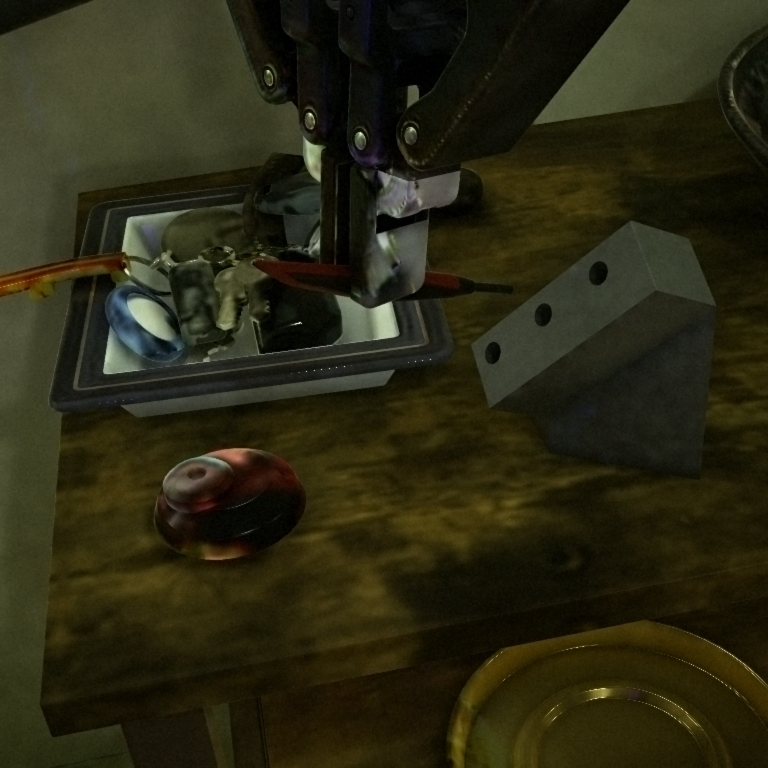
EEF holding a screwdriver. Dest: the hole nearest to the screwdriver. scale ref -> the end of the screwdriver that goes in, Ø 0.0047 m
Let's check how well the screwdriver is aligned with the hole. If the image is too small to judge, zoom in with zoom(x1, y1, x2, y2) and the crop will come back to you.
zoom(430, 220, 630, 420)
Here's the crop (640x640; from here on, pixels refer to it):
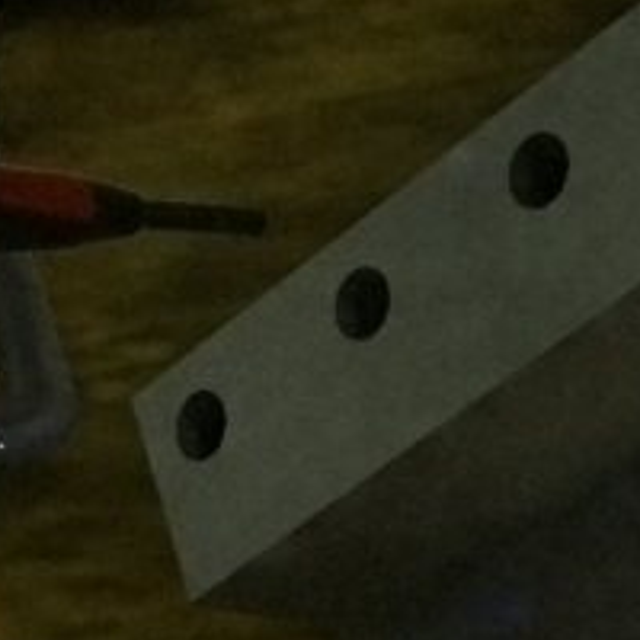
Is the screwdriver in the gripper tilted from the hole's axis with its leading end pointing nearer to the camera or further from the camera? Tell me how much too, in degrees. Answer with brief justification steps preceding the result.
If it were straight, the screwdriver would be seen about 47° from end-on
It's seen about 43° from end-on
Its tail end leans 47 - 43 = 4° nearer to the camera, so its leading end points further from the camera
Answer: further, 4°
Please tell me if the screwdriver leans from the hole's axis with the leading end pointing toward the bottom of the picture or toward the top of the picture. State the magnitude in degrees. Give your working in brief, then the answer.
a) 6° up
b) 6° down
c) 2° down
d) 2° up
Leading end at x=254, y=222
30 mm back along its center line: x=19, y=202
If it were straight, that would be at x=9, y=164
The difference has a component of 34.8 px toward the bottom of the picture
At about 11.61 px/mm, that's 34.8 / 11.61 = 3.0 mm
Its tail end leans asin(3.0 / 30) = 6° that way, so its leading end points toward the top of the picture
Answer: a
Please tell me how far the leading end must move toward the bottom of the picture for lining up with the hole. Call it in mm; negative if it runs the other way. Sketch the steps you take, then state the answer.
Leading end at x=254, y=222, hole at x=362, y=303
Gap along the axis ≈ 20.4 mm
Pushed straight in, it lands at x=407, y=258
Its miss has a component of 54.5 px toward the top of the picture
Scale that way ≈ 10.5 px/mm
Offset = 54.5 / 10.5 = 5.2 mm
Answer: 5.2
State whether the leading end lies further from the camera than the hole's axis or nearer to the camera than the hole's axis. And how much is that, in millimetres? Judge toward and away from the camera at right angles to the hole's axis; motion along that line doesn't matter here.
nearer, 4.4 mm
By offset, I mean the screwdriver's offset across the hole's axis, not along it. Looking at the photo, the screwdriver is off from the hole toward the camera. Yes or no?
Yes
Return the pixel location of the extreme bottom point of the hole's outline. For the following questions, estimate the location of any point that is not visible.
x=353, y=340
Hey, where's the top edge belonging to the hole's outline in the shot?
x=370, y=266
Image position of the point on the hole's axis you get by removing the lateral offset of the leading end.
x=210, y=270
